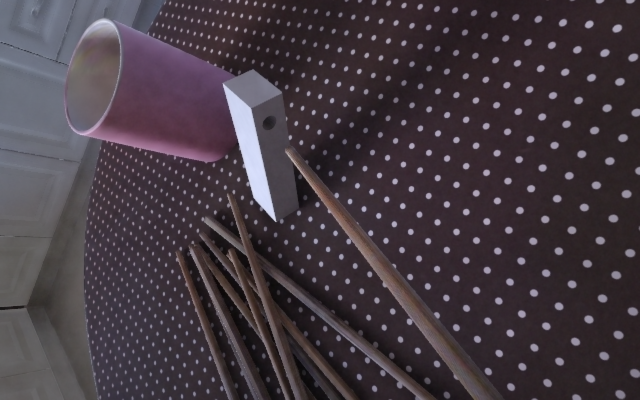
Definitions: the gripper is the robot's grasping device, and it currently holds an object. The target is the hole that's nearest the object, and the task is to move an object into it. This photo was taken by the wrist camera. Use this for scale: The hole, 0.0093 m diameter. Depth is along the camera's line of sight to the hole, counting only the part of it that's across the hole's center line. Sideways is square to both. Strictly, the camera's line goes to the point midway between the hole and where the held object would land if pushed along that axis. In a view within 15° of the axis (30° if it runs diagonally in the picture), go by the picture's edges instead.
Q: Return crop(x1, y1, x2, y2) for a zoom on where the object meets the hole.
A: crop(220, 80, 330, 190)
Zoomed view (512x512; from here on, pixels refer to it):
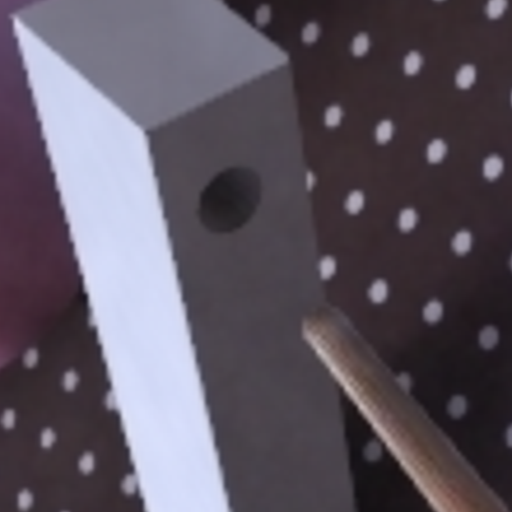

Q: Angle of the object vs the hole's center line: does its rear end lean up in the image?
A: No

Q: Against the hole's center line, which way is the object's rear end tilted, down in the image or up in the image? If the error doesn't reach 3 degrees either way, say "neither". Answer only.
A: Down
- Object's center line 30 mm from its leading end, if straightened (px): (483, 469)

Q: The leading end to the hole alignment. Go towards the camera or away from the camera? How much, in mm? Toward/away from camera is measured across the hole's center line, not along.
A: Away, 2.0 mm

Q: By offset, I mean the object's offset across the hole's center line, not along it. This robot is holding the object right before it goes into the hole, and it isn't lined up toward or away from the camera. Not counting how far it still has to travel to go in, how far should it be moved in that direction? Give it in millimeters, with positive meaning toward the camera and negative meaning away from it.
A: -2.0 mm
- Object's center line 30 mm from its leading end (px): (448, 481)
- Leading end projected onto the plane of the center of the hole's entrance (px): (201, 214)
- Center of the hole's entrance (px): (230, 200)
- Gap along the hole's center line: 25.0 mm

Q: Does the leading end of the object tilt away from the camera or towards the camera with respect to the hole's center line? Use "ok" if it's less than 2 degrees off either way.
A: Away

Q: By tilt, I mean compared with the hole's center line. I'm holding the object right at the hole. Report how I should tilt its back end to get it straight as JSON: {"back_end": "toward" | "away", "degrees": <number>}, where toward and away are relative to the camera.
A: {"back_end": "away", "degrees": 6}
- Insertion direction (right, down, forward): [-0.61, -0.58, 0.53]
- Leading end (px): (320, 322)
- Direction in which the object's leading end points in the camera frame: [-0.49, -0.63, 0.60]
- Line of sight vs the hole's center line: 46 degrees
